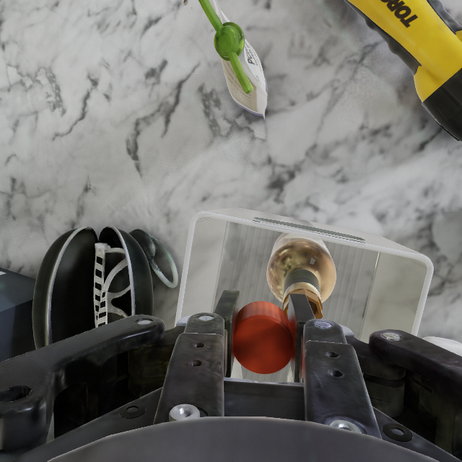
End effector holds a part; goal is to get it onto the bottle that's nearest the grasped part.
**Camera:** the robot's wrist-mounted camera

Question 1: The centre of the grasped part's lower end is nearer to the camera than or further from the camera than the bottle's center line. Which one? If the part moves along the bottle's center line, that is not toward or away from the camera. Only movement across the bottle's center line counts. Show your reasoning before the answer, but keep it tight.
Leading end at (262, 327), bottle at (302, 313)
Gap along the axis ≈ 32.2 mm
Pushed straight on, it lands at (268, 304)
Its miss has a component of 4.9 px nearer to the camera
Scale that way ≈ 1.97 px/mm
Offset = 4.9 / 1.97 = 2.5 mm
Answer: nearer

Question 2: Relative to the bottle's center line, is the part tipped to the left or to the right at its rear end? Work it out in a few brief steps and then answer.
Leading end at (262, 327)
20 mm back along its center line: (262, 349)
If it were straight, that would be at (257, 347)
The difference has a component of 5.9 px to the right
At about 2.79 px/mm, that's 5.9 / 2.79 = 2.1 mm
Its rear end leans asin(2.1 / 20) = 6° that way, so its leading end points to the left
Answer: right
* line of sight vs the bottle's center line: 18°
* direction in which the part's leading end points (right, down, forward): [0.07, -0.14, 0.99]
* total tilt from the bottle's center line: 6°
